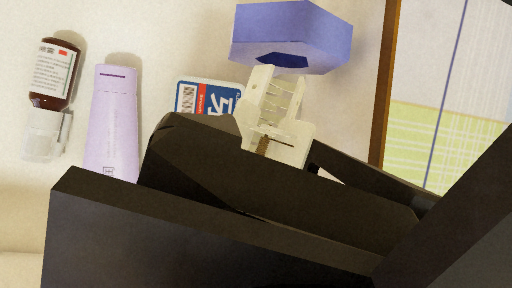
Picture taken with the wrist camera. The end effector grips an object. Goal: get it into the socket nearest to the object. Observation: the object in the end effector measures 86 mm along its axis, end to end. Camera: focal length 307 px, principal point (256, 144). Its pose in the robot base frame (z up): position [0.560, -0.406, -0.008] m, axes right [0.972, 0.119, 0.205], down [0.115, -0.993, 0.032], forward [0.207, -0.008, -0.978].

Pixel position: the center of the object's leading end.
(282, 74)

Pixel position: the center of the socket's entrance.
(283, 60)

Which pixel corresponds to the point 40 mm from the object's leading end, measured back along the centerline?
(259, 139)

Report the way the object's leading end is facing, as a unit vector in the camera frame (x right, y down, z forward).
[0.33, -0.94, 0.00]

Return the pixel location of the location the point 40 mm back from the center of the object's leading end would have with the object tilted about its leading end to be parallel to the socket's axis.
(273, 142)

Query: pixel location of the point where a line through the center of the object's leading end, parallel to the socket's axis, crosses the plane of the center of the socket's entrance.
(284, 54)

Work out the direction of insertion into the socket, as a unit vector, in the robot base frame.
[0.00, 1.00, 0.00]

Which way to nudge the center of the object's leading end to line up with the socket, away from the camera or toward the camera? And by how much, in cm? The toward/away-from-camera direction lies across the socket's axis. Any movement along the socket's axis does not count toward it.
Hard to tell from this view: somewhere between 0.70 cm away and 1.70 cm away. A closer look or another angle would help.

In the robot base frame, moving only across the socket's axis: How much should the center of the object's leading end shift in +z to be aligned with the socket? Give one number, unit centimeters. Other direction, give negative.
-1.30

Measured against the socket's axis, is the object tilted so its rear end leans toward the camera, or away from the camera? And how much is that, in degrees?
toward, 1°

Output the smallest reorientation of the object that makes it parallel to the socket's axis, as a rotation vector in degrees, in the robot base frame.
[-2, 0, 12]

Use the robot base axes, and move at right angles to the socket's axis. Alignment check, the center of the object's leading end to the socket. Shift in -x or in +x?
+x

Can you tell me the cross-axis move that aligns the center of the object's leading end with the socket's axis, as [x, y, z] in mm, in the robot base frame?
[3.6, 0.0, -13.0]
